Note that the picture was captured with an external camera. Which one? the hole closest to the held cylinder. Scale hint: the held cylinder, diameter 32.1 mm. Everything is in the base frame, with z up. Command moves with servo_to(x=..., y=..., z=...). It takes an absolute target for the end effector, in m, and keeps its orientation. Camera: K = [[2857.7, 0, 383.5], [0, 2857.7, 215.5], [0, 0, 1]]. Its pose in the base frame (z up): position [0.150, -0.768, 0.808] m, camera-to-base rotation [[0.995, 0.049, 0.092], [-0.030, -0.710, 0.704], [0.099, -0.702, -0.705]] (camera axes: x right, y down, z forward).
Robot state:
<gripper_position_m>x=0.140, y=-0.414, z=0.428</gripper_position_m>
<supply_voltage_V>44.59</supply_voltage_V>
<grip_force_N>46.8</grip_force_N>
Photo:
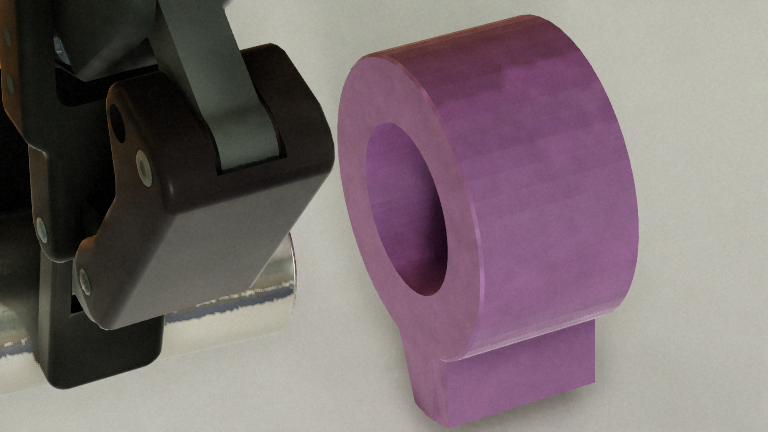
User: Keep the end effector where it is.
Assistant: servo_to(x=0.140, y=-0.414, z=0.428)
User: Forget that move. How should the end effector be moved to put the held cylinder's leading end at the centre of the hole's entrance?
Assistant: servo_to(x=0.168, y=-0.401, z=0.427)
